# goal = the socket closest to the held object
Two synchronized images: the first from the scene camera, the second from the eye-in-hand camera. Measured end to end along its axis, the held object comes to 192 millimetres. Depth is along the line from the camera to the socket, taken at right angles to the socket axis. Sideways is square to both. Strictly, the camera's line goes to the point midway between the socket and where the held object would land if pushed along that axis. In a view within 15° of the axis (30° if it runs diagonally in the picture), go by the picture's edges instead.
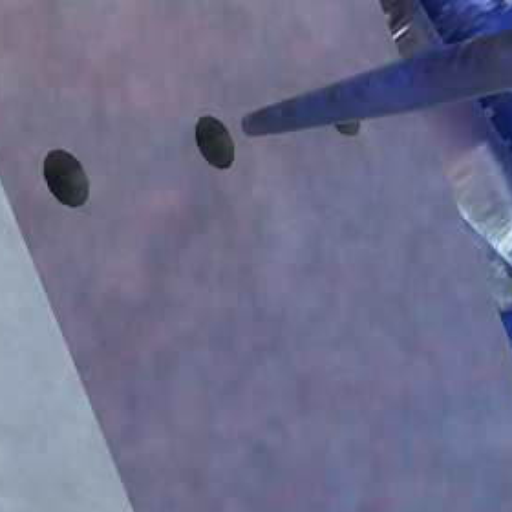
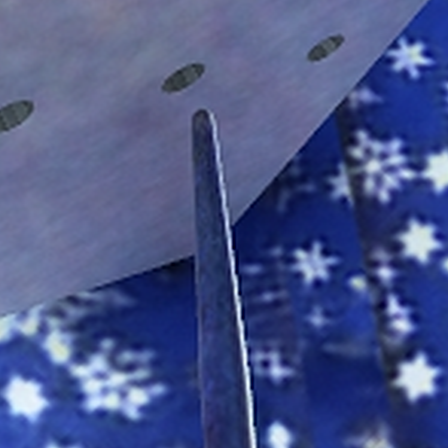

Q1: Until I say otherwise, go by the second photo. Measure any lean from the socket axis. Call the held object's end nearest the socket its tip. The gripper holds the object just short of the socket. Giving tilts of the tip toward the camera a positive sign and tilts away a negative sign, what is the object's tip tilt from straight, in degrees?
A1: -10°

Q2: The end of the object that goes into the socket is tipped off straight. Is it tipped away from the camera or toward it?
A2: away

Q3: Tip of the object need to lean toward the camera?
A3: Yes

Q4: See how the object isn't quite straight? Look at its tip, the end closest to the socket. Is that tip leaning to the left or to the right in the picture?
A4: Right

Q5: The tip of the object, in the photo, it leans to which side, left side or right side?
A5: right
